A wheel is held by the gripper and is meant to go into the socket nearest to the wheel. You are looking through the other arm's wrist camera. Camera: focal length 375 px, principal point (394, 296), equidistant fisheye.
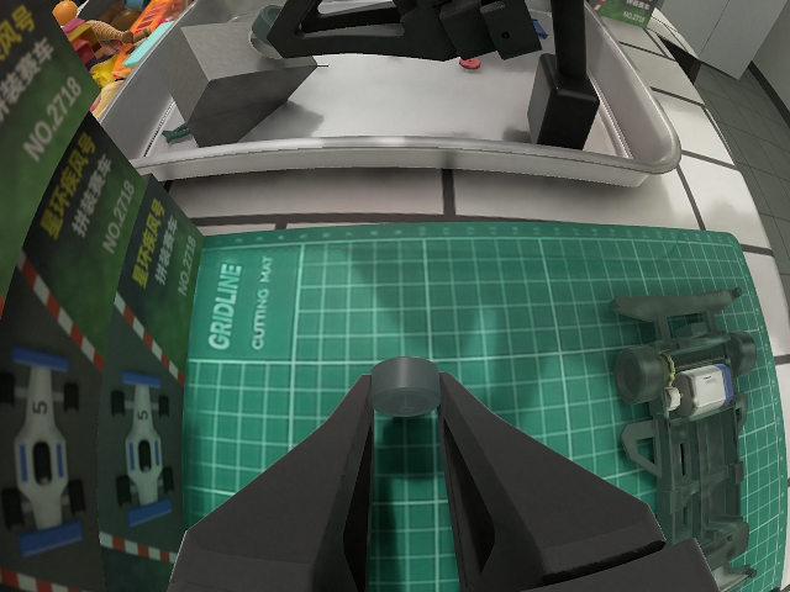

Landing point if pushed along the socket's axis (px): (261, 47)
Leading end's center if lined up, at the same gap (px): (279, 30)
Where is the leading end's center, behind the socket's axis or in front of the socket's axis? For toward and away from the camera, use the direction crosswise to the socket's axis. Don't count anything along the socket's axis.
In front
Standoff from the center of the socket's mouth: 9.4 mm
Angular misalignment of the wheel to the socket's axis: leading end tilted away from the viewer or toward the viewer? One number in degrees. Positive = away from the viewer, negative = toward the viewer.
-1
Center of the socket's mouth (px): (269, 43)
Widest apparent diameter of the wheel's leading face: 43 px
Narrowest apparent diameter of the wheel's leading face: 24 px
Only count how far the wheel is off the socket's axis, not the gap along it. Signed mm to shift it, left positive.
-2.3 mm
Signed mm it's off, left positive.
2.3 mm
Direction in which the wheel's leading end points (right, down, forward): [-0.64, 0.26, 0.72]
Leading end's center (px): (271, 34)
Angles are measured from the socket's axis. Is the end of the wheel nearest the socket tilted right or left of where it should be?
right
